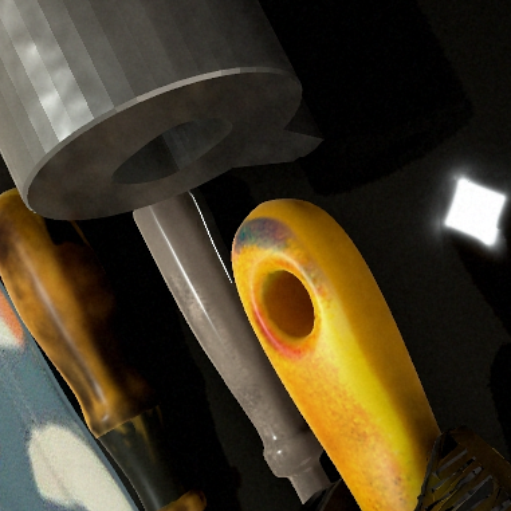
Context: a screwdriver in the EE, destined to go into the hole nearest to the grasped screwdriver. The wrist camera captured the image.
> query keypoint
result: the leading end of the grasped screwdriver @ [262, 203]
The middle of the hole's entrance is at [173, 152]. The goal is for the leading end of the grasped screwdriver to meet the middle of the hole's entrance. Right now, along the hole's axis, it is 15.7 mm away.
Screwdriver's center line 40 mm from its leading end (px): [385, 442]
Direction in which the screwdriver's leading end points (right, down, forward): [-0.46, -0.88, 0.11]
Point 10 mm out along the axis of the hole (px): [199, 206]
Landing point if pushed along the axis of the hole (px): [217, 113]
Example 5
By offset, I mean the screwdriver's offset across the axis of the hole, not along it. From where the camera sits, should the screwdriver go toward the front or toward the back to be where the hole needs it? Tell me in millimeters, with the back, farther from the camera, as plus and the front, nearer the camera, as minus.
+7.8 mm
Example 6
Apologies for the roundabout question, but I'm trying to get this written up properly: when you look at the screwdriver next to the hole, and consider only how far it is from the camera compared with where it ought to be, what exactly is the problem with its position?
It's too close to the camera
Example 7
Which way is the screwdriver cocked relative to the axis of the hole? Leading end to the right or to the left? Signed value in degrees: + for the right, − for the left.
0
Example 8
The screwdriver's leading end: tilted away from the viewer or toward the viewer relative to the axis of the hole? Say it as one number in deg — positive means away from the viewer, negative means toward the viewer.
1
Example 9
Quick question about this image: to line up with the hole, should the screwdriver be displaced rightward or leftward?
It should be displaced leftward.
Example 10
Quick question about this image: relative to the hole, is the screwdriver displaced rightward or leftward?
It's displaced rightward.
